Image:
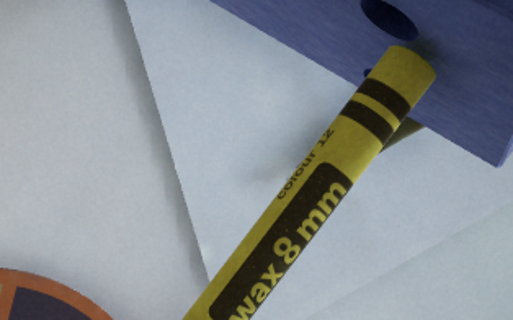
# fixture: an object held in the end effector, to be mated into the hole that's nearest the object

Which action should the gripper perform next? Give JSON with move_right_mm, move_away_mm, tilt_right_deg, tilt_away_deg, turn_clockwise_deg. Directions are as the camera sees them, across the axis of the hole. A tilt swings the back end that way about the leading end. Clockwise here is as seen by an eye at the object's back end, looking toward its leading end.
{"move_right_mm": -6.4, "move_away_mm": -2.2, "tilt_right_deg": 1, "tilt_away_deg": -2, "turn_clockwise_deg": 0}
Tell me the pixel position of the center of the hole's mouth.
(389, 19)
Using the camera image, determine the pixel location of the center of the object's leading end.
(413, 60)
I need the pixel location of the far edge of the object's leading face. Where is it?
(408, 67)
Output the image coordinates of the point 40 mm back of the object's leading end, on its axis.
(247, 278)
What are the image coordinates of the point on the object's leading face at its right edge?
(436, 76)
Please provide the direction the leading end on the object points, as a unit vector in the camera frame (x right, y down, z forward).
[0.60, -0.80, -0.07]
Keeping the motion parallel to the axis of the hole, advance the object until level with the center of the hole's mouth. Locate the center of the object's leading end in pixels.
(422, 48)
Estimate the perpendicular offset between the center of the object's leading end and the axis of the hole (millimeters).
6.8 mm
